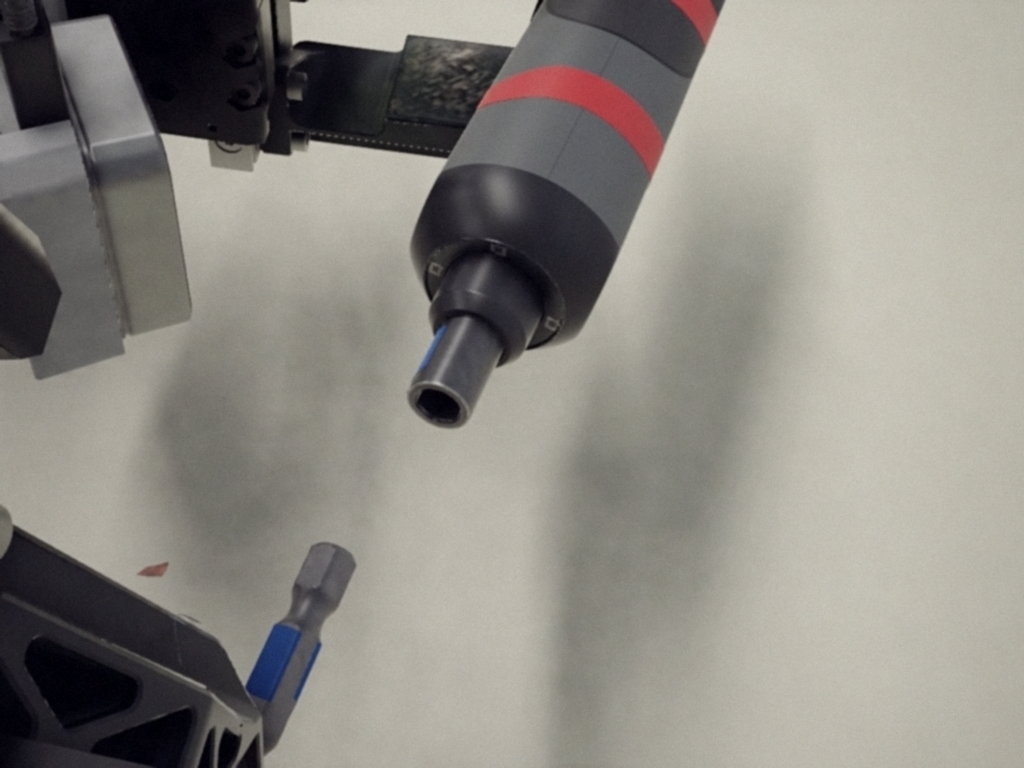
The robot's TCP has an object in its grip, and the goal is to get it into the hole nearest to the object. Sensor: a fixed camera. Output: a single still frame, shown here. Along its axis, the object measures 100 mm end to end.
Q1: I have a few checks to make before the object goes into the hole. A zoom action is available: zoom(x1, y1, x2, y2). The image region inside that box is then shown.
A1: zoom(0, 148, 620, 768)
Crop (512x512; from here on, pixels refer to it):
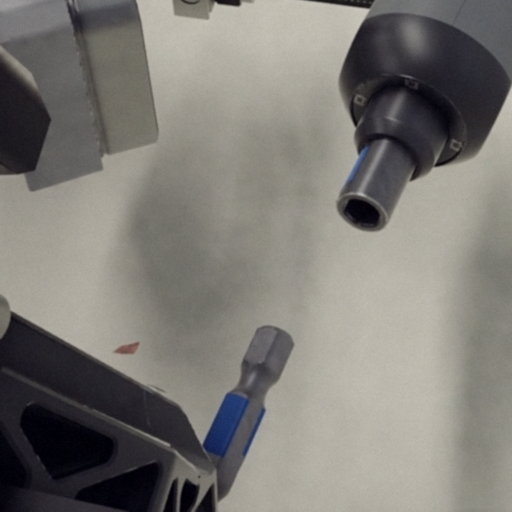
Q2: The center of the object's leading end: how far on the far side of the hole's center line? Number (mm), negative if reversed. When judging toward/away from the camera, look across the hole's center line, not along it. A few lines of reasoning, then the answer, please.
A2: Leading end at (277, 334), hole at (361, 213)
Gap along the axis ≈ 32.5 mm
Pushed straight in, it lands at (352, 189)
Its miss has a component of 17.4 px nearer to the camera
Scale that way ≈ 3.4 px/mm
Offset = 17.4 / 3.4 = 5.1 mm
So: -5.1
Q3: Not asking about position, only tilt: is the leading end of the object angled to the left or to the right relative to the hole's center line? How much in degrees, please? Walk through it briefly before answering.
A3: Leading end at (277, 334)
20 mm back along its center line: (225, 448)
If it were straight, that would be at (220, 443)
The difference has a component of 6.5 px to the right
At about 6.87 px/mm, that's 6.5 / 6.87 = 0.9 mm
Its tail end leans asin(0.9 / 20) = 3° that way, so its leading end points to the left
So: Left, 3°
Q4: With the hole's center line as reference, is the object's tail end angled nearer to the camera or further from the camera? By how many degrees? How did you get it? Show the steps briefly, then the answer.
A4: If it were straight, the object would be seen about 61° from end-on
It's seen about 64° from end-on
Its tail end leans 64 - 61 = 3° further from the camera, so its leading end points nearer to the camera
So: Further, 3°
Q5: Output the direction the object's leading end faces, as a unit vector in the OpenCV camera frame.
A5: [0.30, -0.76, 0.58]
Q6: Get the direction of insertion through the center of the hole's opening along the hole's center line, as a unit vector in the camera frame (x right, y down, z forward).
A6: [0.32, -0.71, 0.63]
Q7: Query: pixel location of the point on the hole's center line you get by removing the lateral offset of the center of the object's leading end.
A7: (289, 358)
